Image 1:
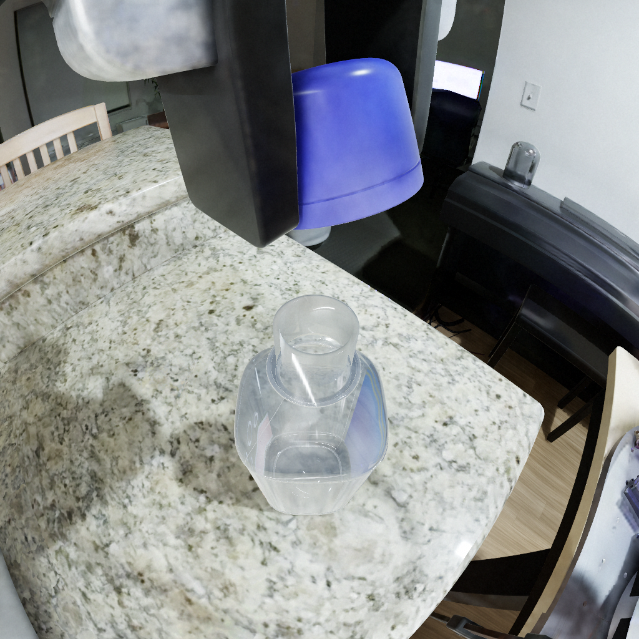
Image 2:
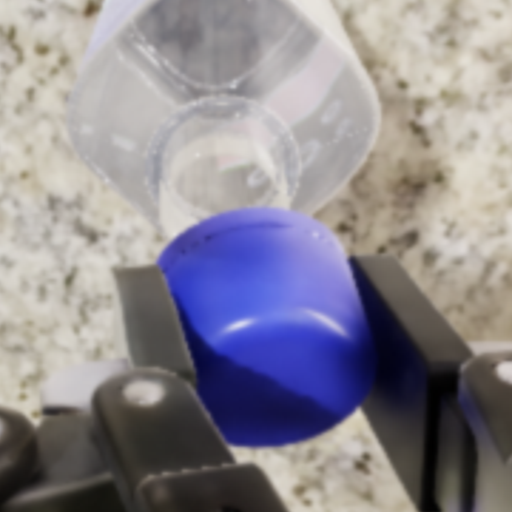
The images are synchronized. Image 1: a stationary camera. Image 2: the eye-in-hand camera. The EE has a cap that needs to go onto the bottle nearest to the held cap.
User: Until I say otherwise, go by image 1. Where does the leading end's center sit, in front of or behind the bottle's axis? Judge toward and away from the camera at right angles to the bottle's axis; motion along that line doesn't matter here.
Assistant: in front

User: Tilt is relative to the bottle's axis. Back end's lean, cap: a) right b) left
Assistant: b

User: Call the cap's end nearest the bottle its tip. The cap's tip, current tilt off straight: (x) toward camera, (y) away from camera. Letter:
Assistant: x
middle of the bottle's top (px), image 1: [316, 323]
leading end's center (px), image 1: [340, 191]
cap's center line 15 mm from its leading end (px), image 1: [317, 114]
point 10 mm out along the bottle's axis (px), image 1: [317, 298]
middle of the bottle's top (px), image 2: [223, 208]
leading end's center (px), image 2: [246, 280]
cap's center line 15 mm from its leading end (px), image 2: [265, 353]
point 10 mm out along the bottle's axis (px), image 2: [224, 229]
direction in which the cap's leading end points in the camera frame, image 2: [-0.03, -0.64, 0.77]
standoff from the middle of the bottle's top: 43.6 mm
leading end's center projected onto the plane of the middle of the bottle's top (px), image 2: [238, 176]
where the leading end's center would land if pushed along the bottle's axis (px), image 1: [326, 341]

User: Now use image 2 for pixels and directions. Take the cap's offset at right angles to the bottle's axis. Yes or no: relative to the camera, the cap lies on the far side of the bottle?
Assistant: No

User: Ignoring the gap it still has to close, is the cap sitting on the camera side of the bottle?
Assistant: Yes
